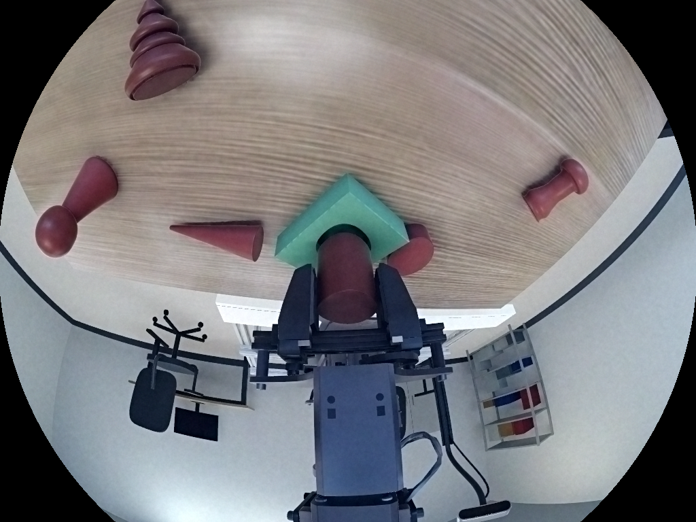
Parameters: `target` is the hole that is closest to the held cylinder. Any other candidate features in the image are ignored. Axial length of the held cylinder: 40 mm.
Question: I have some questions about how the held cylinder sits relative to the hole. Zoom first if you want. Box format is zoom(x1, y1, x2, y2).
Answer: zoom(250, 200, 400, 350)
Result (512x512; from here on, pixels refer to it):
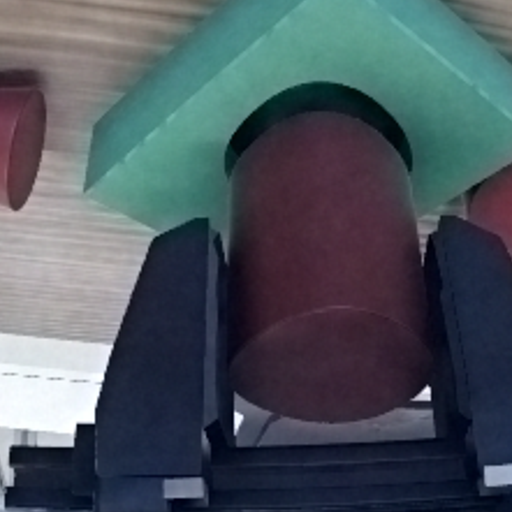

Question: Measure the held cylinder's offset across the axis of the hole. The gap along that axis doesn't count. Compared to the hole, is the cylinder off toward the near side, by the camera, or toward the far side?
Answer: Toward the far side, 3.1 mm.

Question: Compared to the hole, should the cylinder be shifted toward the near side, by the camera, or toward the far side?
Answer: Toward the near side, 3.1 mm.

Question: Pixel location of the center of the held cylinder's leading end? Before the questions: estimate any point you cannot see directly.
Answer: [323, 184]

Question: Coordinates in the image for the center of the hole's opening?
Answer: [322, 165]

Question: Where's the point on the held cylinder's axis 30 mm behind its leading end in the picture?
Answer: [335, 321]

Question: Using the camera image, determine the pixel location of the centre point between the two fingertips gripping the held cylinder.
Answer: [325, 250]

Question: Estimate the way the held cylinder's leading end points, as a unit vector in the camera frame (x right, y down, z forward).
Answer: [-0.08, -0.78, 0.62]

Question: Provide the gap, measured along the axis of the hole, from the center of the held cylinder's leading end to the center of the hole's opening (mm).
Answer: 2.0 mm

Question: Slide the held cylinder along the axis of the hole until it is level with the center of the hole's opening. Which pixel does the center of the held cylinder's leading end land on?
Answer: [322, 176]
